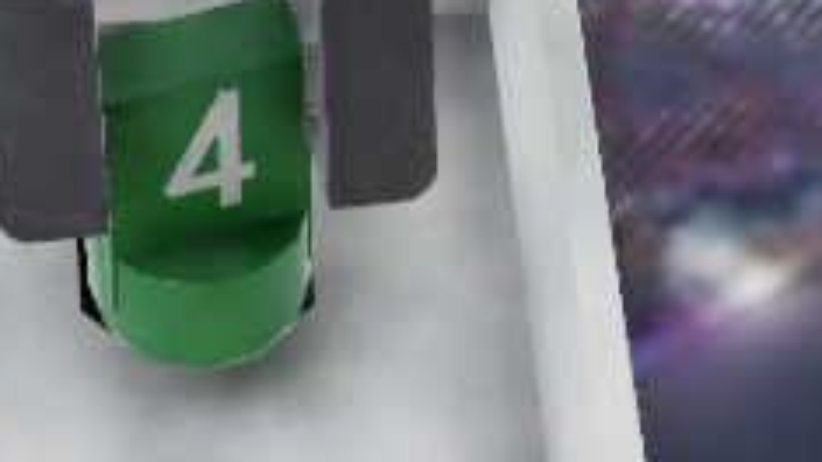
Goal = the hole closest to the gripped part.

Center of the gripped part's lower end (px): [201, 298]
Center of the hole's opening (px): [194, 267]
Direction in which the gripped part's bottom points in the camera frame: [-0.02, 0.73, 0.68]
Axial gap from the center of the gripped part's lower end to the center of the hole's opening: 3 mm
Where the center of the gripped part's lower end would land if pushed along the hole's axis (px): [199, 324]
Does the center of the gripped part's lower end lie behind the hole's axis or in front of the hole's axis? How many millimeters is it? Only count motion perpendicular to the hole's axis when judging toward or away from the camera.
In front, 5 mm
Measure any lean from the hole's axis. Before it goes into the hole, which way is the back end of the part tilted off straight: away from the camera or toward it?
The back end is tilted 5.5° away from the camera.
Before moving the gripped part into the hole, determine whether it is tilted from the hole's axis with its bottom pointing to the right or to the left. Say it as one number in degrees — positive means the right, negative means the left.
3.3
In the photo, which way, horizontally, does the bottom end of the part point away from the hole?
Right
